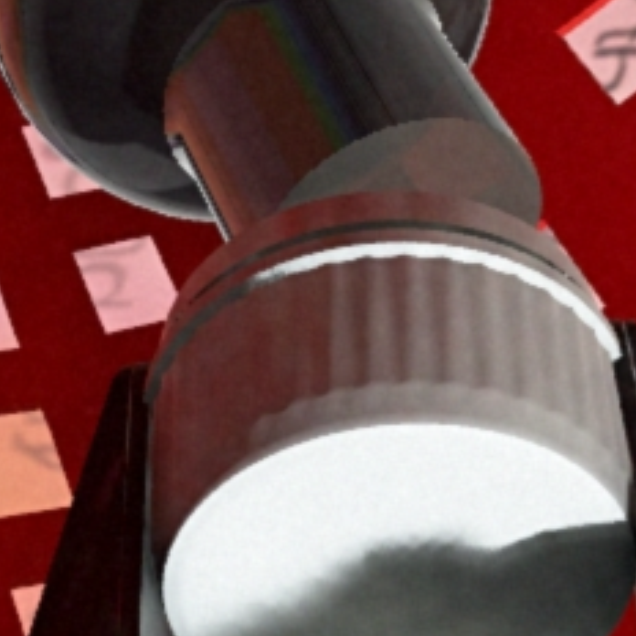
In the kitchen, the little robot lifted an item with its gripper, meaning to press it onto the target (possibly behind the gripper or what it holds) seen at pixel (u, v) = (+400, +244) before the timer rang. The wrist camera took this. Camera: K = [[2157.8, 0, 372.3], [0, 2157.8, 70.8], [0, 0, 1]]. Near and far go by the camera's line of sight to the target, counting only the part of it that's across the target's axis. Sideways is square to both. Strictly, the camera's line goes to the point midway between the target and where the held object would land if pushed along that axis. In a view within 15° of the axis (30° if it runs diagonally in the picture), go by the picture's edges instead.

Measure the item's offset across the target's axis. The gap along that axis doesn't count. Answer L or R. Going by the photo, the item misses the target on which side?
L
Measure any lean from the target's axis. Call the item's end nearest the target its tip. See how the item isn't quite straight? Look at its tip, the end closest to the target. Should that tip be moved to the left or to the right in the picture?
Left
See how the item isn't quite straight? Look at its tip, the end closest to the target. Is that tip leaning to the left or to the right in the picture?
Right
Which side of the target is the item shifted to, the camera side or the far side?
The camera side, 5 mm.
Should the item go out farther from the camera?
Yes
